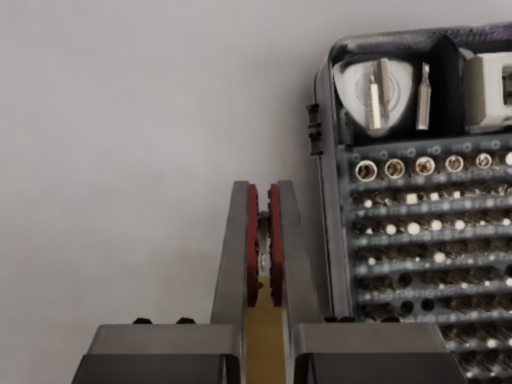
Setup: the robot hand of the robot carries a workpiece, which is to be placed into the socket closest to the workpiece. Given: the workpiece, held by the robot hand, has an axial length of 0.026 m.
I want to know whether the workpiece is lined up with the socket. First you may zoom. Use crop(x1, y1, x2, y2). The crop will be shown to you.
crop(180, 200, 330, 350)
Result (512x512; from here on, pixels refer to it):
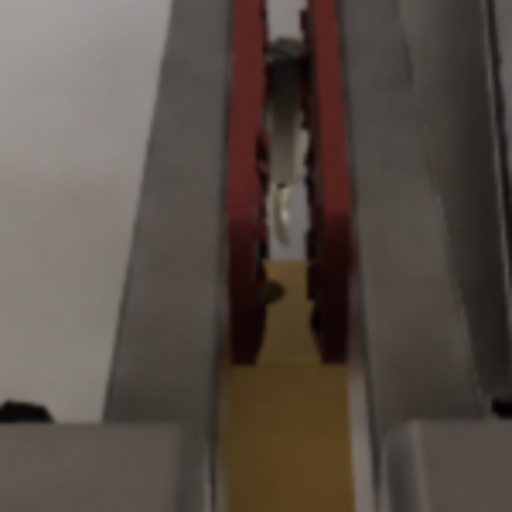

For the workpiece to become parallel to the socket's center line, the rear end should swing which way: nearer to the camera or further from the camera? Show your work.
If it were straight, the workpiece would be seen about 62° from end-on
It's seen about 48° from end-on
Its rear end leans 62 - 48 = 14° nearer to the camera, so its leading end points further from the camera
=> Further

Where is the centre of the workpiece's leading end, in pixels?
(280, 238)

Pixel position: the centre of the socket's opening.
(262, 292)

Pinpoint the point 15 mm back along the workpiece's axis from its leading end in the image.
(282, 131)

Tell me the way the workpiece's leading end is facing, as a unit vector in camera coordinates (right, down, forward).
[-0.01, 0.86, 0.51]

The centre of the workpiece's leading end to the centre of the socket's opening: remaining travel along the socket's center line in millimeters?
5.4 mm

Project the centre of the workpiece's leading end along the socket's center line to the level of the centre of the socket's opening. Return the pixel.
(282, 281)
